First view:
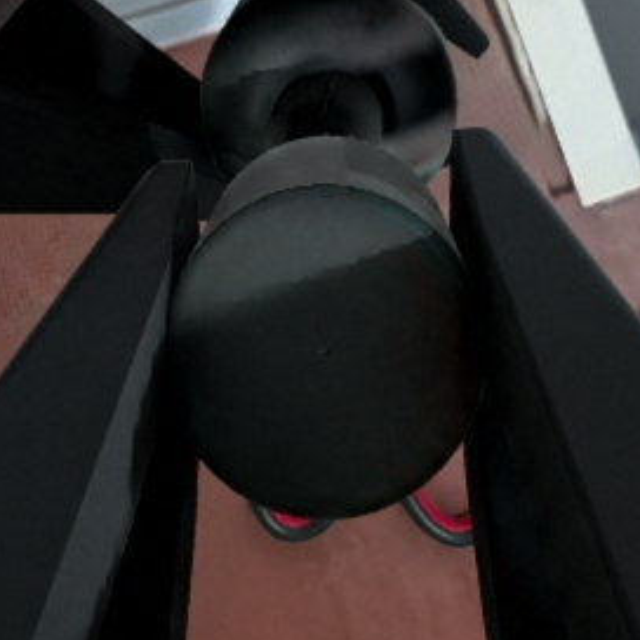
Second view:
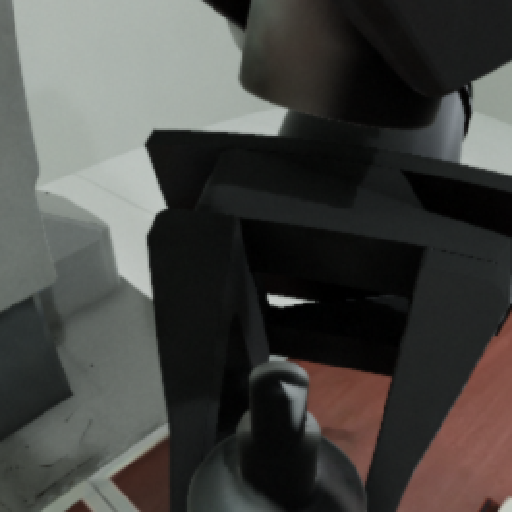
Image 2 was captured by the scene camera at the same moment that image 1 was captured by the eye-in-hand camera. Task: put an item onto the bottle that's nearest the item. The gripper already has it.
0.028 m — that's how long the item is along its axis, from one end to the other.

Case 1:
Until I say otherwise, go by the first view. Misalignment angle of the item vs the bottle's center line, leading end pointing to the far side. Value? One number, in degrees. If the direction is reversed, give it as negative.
9
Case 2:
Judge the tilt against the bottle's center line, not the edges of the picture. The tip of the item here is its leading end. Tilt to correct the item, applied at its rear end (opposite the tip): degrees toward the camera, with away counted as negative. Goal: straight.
-9°
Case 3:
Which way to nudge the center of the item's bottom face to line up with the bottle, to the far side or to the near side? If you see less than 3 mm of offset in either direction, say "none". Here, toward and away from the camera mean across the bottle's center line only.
Far side
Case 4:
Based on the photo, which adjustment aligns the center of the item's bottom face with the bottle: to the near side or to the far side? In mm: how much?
5.0 mm to the far side
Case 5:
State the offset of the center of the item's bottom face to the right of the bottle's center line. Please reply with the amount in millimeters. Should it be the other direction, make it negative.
2.3
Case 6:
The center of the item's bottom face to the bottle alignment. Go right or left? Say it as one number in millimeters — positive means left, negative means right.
2.3
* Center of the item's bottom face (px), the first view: (327, 262)
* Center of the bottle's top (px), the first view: (318, 170)
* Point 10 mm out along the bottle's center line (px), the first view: (312, 197)
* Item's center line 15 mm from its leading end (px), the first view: (326, 304)
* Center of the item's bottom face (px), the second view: (336, 98)
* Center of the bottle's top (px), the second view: (279, 380)
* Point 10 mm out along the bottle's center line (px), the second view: (279, 327)
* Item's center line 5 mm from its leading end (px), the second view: (347, 54)
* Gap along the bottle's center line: 42.0 mm
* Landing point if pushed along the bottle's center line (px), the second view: (315, 383)
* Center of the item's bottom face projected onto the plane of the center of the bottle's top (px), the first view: (345, 130)
